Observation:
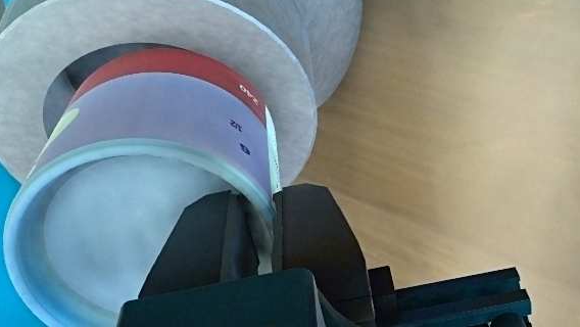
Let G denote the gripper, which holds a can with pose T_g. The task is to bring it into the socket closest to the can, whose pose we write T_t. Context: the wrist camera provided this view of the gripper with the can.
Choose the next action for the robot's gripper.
Swing the can's back end 3 degrees right and 12 degrees away from the camera, pivoting on its leading end. Move the can 6.2 mm left and 2.5 mm away from the camera. Then push it straight in.
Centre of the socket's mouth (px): [153, 128]
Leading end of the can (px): [172, 143]
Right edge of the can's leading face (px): [274, 158]
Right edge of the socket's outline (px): [257, 140]
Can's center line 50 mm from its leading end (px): [150, 247]
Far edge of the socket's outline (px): [146, 198]
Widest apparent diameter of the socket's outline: 216 px
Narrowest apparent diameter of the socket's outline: 155 px
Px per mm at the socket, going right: 3.3
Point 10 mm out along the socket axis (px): [150, 151]
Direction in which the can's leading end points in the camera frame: [-0.08, -0.51, 0.86]
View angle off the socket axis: 43 degrees
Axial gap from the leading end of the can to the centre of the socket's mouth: 8.3 mm
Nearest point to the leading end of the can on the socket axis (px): [151, 147]
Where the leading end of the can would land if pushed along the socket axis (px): [174, 125]
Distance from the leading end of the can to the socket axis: 6.6 mm
